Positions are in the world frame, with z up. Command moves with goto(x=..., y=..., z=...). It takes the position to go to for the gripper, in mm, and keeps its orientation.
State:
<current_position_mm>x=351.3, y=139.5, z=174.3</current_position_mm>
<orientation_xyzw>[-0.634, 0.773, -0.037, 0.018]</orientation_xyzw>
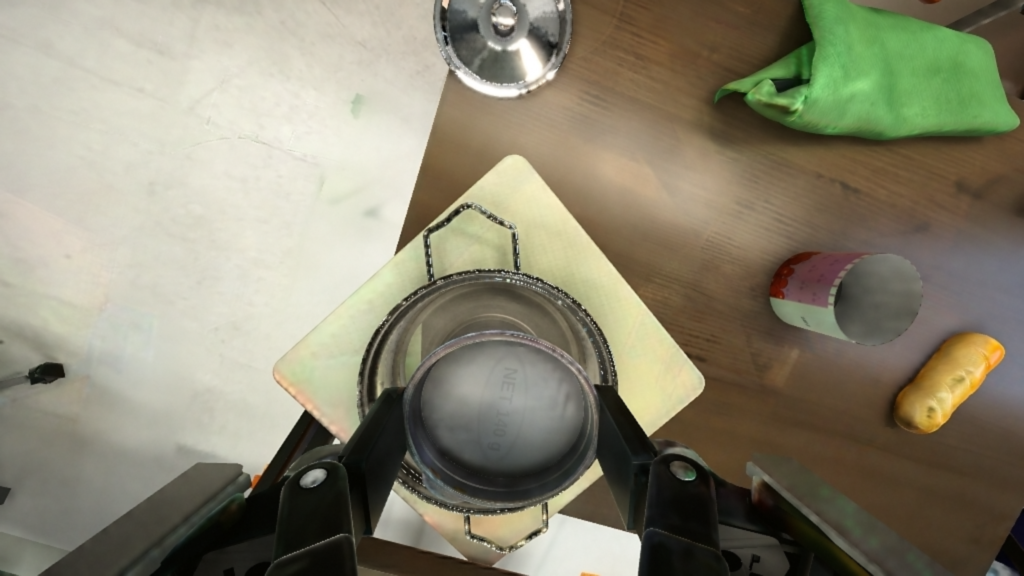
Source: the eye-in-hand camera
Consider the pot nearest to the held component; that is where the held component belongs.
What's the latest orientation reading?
[-0.634, 0.773, -0.037, 0.018]
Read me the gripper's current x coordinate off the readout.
351.3
